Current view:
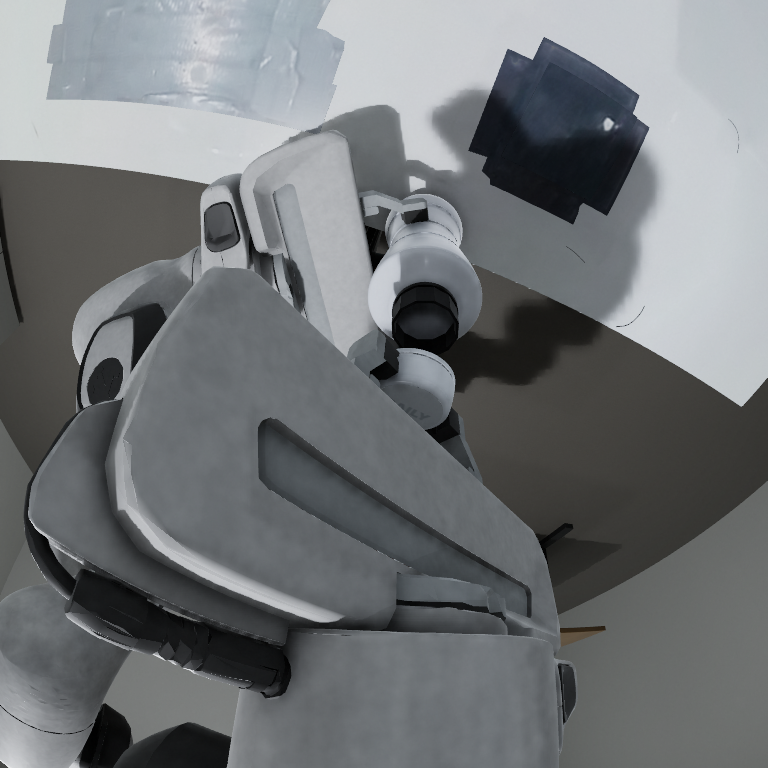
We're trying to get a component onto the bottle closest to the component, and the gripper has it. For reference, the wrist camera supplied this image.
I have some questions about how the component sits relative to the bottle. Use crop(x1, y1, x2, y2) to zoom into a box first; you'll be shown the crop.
crop(280, 270, 490, 480)
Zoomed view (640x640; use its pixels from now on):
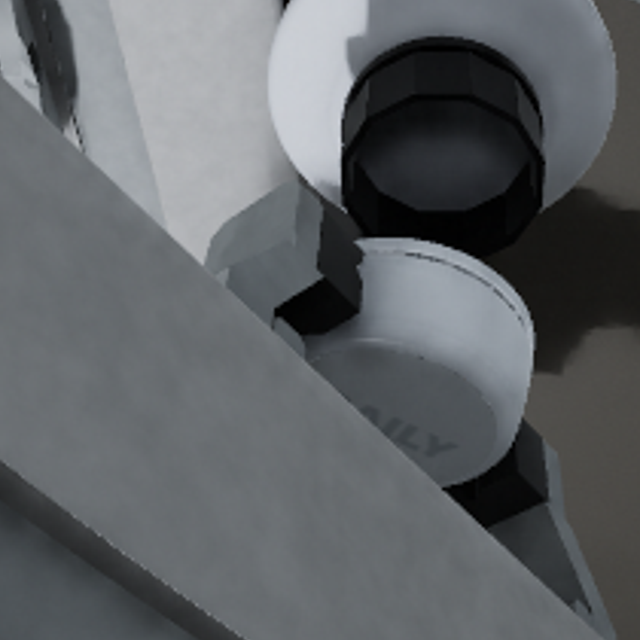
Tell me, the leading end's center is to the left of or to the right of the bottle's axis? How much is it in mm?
left, 5.2 mm
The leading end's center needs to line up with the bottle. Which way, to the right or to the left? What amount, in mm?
right, 5.2 mm
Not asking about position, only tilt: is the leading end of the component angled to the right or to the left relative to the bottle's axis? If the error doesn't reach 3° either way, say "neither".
right
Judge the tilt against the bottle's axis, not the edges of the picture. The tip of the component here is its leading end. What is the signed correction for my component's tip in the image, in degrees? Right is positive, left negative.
-8°
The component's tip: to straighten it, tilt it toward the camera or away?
Away, by 8°.
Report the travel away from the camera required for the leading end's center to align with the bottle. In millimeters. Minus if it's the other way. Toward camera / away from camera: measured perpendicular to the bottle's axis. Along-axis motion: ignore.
-14.2
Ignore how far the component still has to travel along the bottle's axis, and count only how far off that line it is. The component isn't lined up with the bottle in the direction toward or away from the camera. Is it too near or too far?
Too far
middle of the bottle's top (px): (442, 183)
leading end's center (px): (408, 328)
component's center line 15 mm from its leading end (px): (392, 401)
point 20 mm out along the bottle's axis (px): (442, 255)
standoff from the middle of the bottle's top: 20.5 mm
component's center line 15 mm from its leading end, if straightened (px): (405, 393)
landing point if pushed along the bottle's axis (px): (410, 252)
